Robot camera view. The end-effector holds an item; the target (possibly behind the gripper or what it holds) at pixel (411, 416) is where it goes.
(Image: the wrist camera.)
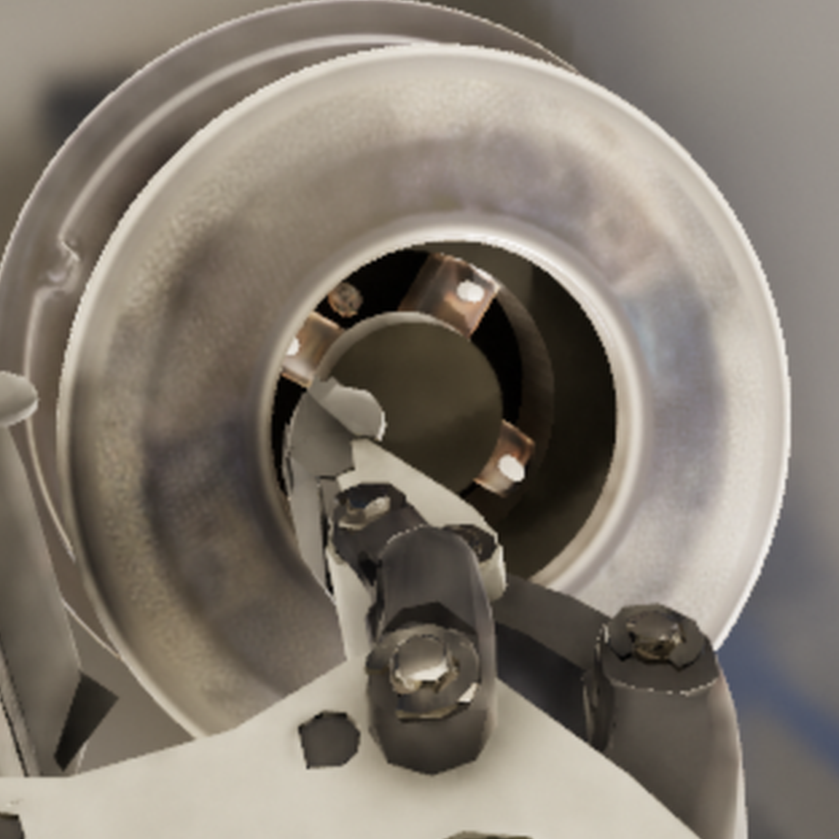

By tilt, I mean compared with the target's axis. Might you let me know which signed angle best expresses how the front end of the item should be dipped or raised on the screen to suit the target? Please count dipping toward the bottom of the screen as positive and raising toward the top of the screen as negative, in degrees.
-5.1°
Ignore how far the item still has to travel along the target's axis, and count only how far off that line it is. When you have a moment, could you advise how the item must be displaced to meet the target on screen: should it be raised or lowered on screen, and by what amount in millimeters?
Lowered, 5.9 mm
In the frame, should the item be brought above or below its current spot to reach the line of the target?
Below
